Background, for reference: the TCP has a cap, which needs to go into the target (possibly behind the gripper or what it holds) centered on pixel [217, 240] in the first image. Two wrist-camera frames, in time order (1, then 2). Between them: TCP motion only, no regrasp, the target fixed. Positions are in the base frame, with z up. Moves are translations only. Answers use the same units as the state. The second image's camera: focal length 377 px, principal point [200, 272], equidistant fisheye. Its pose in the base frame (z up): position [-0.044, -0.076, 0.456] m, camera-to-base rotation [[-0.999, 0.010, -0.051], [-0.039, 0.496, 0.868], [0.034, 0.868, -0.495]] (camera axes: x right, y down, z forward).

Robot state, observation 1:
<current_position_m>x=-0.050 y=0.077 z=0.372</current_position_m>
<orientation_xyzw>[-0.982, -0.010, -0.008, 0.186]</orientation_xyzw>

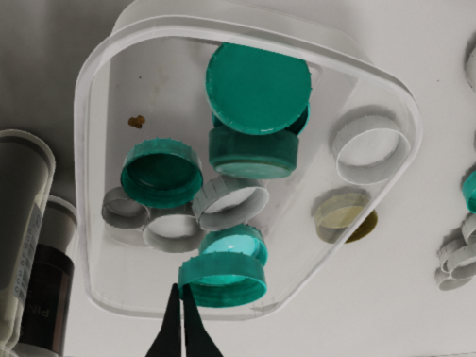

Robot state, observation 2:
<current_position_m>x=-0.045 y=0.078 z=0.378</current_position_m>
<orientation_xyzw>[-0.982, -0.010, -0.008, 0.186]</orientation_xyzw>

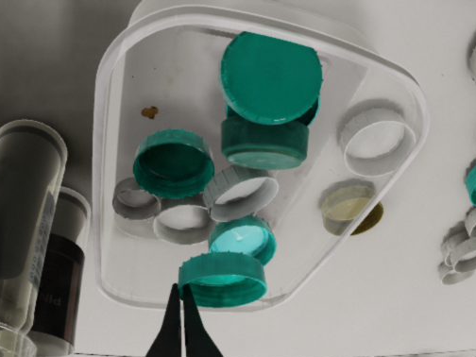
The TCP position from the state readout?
x=-0.045 y=0.078 z=0.378
